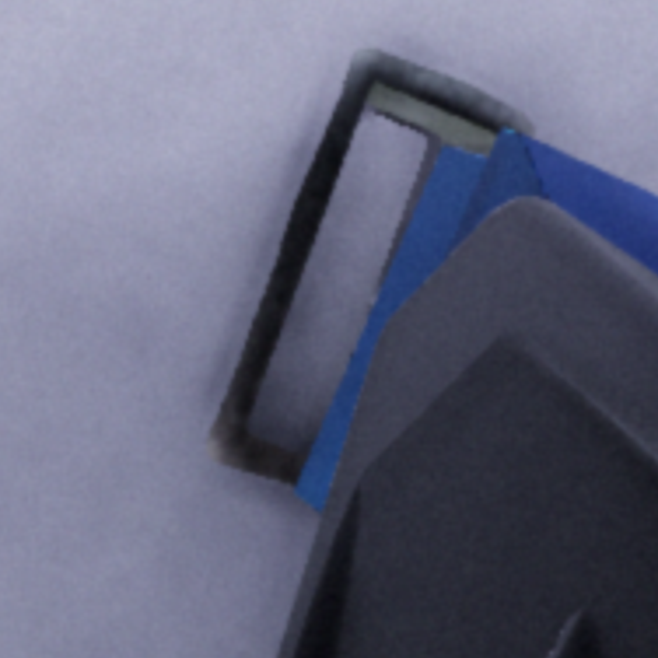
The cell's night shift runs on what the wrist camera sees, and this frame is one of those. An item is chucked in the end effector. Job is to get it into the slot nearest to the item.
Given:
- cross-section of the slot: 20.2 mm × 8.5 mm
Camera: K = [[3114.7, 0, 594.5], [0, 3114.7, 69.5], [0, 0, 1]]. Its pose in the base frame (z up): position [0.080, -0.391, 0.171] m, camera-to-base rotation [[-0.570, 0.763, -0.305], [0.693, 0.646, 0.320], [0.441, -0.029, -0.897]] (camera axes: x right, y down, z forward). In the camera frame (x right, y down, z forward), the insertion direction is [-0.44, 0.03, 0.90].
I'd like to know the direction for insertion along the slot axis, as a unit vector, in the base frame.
[0.00, 0.00, -1.00]

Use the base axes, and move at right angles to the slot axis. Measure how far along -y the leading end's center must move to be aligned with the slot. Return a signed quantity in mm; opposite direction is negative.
-1

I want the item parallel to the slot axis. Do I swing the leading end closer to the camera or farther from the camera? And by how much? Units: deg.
Closer, 3°

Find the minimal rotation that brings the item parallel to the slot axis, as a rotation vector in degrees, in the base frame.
[1, -8, 0]

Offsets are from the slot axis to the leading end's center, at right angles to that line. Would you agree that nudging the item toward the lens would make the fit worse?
Yes

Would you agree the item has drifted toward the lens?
Yes

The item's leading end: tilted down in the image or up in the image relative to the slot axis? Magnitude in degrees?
Up, 7°

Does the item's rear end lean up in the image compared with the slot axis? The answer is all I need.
No
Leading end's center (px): (427, 341)
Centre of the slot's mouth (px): (377, 281)
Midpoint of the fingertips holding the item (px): (573, 304)
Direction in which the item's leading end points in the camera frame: [-0.38, -0.09, 0.92]
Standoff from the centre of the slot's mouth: 16 mm
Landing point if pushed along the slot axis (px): (311, 327)
